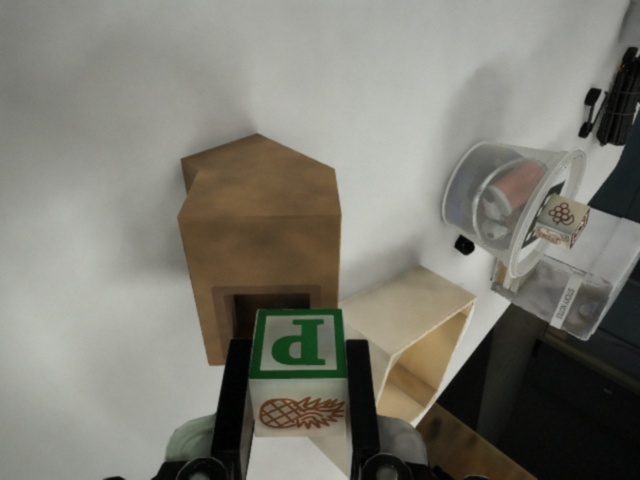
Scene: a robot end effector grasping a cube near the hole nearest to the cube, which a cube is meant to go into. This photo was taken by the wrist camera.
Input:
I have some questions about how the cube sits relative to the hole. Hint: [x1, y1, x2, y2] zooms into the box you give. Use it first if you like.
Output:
[160, 170, 470, 480]
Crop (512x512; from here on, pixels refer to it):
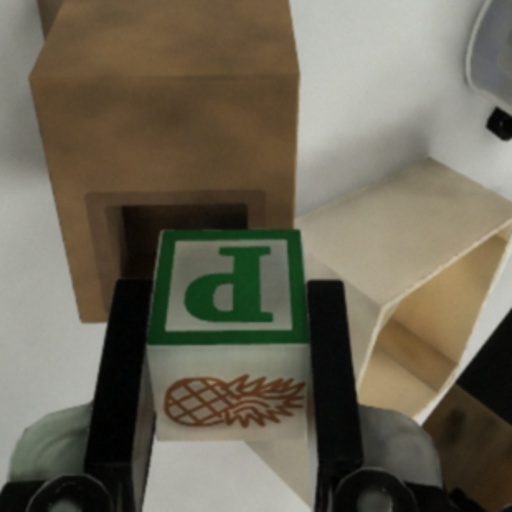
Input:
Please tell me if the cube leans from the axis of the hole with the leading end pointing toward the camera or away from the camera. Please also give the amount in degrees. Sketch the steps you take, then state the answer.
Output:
If it were straight, the cube would be seen about 47° from end-on
It's seen about 47° from end-on
Its back end leans 47 - 47 = 0°
Final answer: 0°
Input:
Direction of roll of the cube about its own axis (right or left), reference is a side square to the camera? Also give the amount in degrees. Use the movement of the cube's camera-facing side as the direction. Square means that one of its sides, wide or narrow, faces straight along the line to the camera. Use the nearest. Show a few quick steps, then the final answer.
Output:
Across its leading end, its midline runs from (165,277) to (300,276)
Square to the camera, that would run from (165,275) to (300,277)
So it's rolled about 2° left
Final answer: left, 2°
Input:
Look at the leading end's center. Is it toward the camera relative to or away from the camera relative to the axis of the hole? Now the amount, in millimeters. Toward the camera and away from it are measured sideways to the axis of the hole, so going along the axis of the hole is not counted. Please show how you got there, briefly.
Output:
Leading end at (233,276), hole at (180,255)
Gap along the axis ≈ 16.8 mm
Pushed straight in, it lands at (233,223)
Its miss has a component of 33.9 px toward the camera
Scale that way ≈ 3.02 px/mm
Offset = 33.9 / 3.02 = 11.2 mm
Final answer: toward, 11.2 mm
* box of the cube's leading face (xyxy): [159, 226, 303, 321]
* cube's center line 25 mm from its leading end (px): (230,376)
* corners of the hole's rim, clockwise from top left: (103,206), (247,203), (248,300), (119,303)
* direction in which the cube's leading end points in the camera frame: [-0.02, -0.57, 0.82]
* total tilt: 1°
